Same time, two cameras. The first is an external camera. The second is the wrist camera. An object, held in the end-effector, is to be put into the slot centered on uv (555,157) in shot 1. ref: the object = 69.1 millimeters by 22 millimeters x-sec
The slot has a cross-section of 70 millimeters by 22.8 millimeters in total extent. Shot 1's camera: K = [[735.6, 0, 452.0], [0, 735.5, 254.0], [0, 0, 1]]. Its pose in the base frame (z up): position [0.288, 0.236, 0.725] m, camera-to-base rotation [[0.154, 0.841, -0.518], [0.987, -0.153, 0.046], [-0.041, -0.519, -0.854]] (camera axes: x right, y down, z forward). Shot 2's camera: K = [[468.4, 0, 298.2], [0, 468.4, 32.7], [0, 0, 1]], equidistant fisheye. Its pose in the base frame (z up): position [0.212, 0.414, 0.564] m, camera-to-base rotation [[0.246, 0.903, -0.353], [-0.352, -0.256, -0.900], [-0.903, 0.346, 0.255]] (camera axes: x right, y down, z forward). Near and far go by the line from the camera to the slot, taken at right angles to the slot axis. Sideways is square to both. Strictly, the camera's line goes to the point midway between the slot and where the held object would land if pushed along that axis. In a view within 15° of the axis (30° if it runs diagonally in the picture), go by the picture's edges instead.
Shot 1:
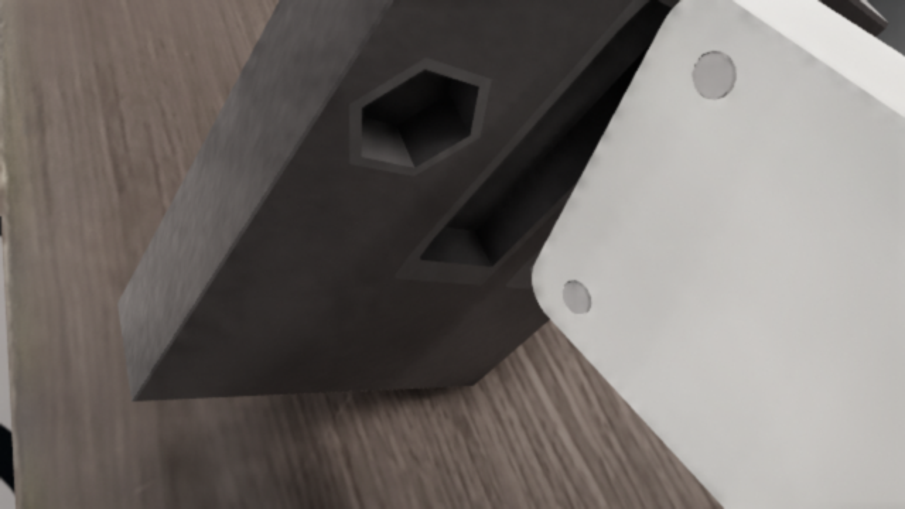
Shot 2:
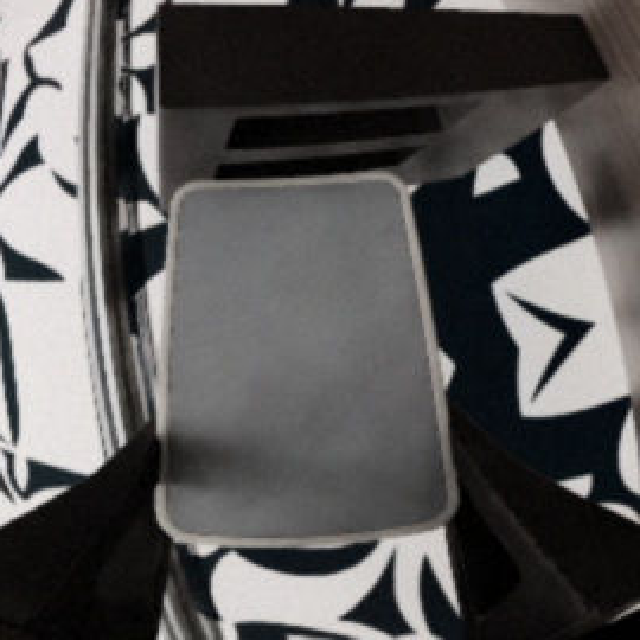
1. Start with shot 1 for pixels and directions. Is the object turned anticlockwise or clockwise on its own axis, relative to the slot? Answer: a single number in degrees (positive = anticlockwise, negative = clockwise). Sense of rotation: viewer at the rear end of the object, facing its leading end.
15

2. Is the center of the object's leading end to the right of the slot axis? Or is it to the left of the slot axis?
right

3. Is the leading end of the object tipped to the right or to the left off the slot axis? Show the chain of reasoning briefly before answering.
Leading end at [625, 145]
50 mm back along its center line: [854, 344]
If it were straight, that would be at [781, 388]
The difference has a component of 90.1 px to the right
At about 7.02 px/mm, that's 90.1 / 7.02 = 12.8 mm
Its rear end leans asin(12.8 / 50) = 15° that way, so its leading end points to the left
Final answer: left

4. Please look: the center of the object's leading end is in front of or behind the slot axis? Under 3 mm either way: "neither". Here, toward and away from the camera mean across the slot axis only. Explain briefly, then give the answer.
Shot 1: leading end at [625, 145], slot at [555, 157]
Shot 2: leading end at [290, 193], slot at [320, 166]
Let g be the gap along the axis, d the offset away from shot 1's camera, and s the offset to the right in shot 1
s ≈ 12.1 mm
In shot 1 it looks 4.6 mm out along the axis: 0.84 g + 0.54 d - 0.03 s = 4.6
In shot 2 it looks 6.4 mm out along the axis: 0.97 g - 0.18 d - 0.19 s = 6.4
Solving: g = 8.3 mm, d = -3.7 mm
Final answer: in front
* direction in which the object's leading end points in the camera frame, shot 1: [-0.60, -0.67, 0.44]
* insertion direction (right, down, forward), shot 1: [-0.35, -0.79, 0.50]
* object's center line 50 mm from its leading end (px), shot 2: [298, 352]
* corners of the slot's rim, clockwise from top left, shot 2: [218, 164], [427, 144], [397, 166], [211, 184]
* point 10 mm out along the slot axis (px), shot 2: [326, 195]
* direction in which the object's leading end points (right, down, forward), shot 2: [-0.05, -0.68, 0.73]
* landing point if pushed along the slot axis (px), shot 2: [285, 168]
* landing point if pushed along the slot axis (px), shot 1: [605, 114]
